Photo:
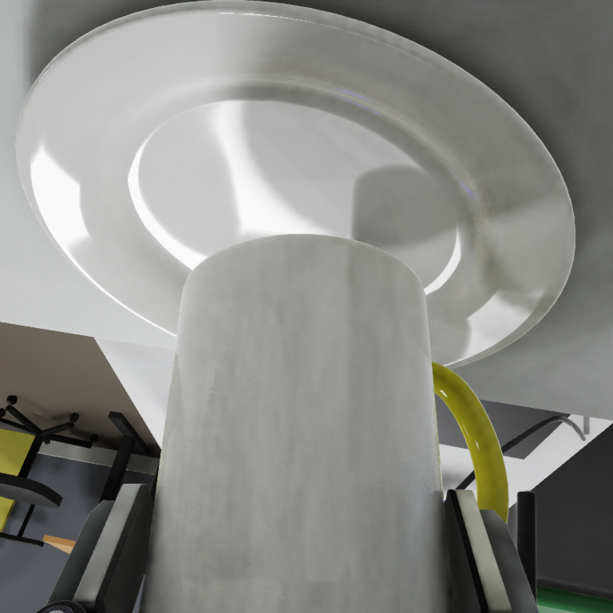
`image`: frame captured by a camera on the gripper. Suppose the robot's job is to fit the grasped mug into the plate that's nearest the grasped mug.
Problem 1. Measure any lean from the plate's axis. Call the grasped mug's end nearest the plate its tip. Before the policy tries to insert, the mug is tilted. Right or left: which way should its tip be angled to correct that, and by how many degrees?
Right, 10.3 degrees

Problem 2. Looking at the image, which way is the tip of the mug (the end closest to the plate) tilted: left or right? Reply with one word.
left

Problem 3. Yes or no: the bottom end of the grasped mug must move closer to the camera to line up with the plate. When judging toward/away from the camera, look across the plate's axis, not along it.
No

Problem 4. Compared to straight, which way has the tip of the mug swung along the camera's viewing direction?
Toward the camera

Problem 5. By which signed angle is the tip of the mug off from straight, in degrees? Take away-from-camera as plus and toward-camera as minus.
-1.8°

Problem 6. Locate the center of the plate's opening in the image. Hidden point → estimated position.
(285, 260)

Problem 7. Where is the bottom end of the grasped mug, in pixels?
(304, 298)

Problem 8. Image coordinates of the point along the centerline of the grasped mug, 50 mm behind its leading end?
(301, 443)

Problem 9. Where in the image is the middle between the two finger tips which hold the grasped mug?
(300, 483)

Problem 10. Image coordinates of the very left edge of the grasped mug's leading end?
(186, 288)

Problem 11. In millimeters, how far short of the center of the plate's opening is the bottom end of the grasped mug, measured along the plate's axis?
14.7 mm

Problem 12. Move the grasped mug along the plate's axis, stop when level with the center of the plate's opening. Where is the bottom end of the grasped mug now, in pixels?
(312, 263)
